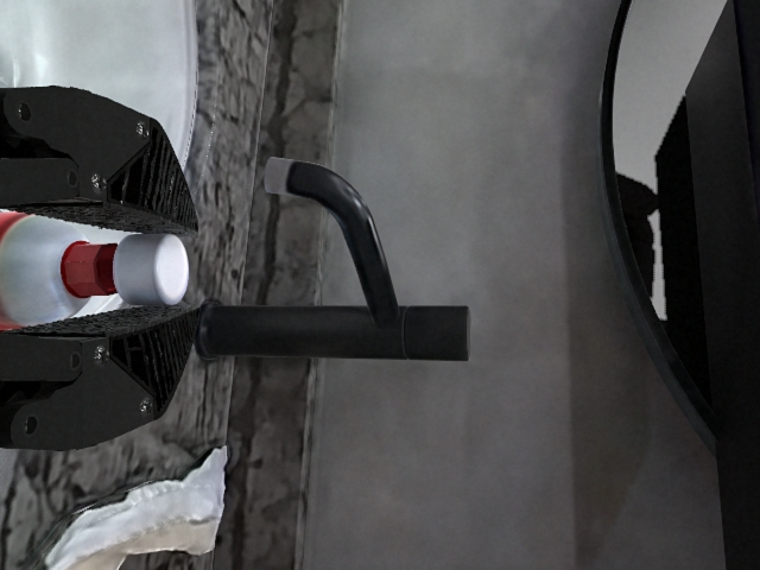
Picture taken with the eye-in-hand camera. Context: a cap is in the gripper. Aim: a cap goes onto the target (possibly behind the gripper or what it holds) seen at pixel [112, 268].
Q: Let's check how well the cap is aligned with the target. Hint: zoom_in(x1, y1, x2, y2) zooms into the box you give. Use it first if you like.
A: zoom_in(20, 200, 170, 350)
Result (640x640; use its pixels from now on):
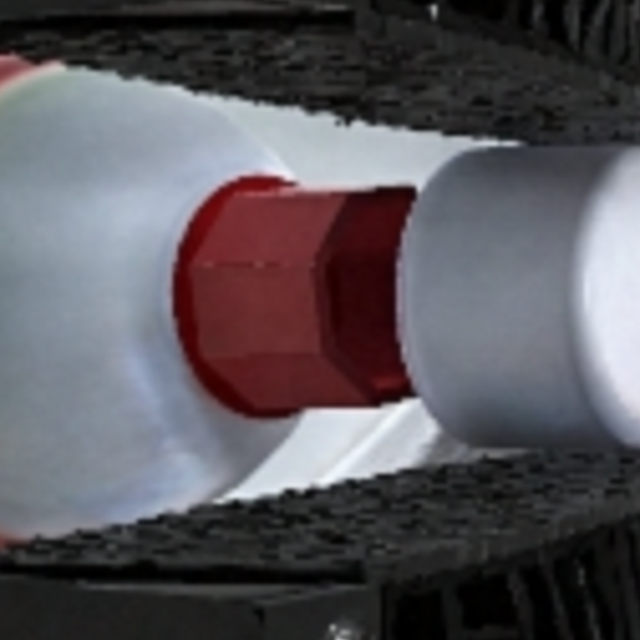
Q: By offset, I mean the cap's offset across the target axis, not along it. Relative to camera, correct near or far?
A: Far
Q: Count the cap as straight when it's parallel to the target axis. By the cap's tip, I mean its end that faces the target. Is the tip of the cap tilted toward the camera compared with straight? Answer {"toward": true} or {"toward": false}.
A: {"toward": true}
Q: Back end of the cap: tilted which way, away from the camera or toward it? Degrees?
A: Away from the camera, 8.9°
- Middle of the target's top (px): (394, 294)
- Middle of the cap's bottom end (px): (473, 298)
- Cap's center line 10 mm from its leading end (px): (601, 298)
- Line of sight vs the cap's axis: 61.1°
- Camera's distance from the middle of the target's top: 21.0 cm
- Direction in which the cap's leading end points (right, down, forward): [-1.00, 0.00, 0.09]
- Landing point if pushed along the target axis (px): (360, 301)
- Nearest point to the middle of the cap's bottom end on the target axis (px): (505, 292)
